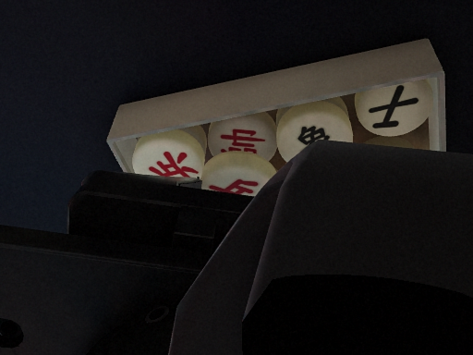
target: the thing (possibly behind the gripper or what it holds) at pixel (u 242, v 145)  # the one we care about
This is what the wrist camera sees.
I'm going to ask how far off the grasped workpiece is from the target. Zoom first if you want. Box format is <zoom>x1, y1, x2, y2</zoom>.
<zoom>140, 90, 310, 260</zoom>
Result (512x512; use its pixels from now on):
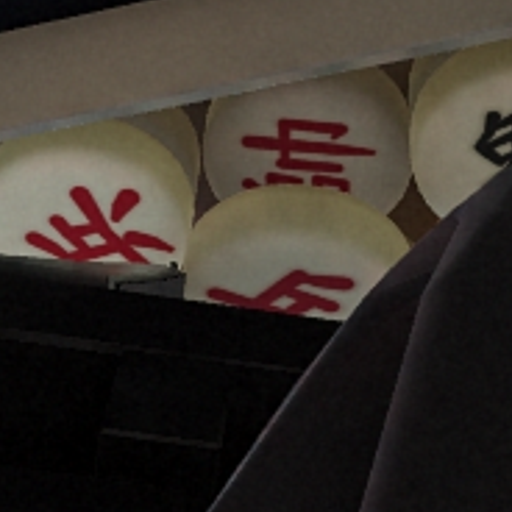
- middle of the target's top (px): x=307, y=168
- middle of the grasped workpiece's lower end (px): x=299, y=252
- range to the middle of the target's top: 19.8 cm
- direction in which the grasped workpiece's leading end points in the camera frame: [0.07, -0.78, 0.63]
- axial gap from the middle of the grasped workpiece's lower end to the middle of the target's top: 15.5 mm
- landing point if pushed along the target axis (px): x=305, y=169
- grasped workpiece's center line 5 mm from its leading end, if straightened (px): x=297, y=281
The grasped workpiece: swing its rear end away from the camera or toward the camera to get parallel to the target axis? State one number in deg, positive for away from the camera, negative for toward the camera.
-9
